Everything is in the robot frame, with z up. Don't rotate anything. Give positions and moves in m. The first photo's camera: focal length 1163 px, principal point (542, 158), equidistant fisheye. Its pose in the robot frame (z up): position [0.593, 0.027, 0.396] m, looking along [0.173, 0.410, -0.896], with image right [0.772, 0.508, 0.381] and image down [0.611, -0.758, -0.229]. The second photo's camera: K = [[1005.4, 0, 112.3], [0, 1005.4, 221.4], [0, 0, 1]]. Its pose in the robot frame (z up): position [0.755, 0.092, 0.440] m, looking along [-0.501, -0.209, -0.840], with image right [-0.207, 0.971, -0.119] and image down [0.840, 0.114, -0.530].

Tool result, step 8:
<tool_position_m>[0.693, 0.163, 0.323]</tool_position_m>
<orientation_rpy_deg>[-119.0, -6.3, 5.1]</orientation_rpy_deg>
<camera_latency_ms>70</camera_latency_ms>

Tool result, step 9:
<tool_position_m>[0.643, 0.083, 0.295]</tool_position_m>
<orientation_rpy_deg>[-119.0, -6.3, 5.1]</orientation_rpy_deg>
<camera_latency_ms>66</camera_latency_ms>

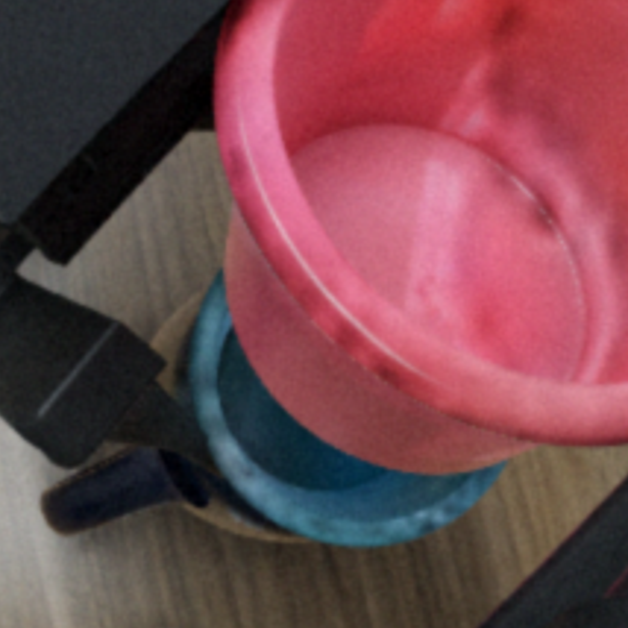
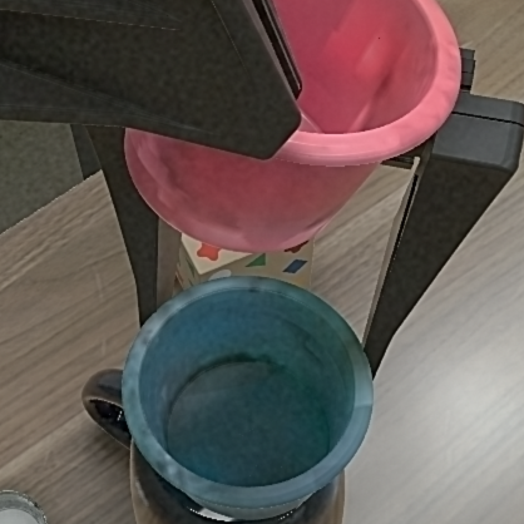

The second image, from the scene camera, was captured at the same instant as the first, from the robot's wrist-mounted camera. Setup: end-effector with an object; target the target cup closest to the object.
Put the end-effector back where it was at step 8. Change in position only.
[0.050, 0.080, 0.028]

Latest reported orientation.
[-119.0, -6.3, 5.1]

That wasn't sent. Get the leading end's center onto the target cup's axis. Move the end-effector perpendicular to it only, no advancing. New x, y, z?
[0.659, 0.087, 0.295]
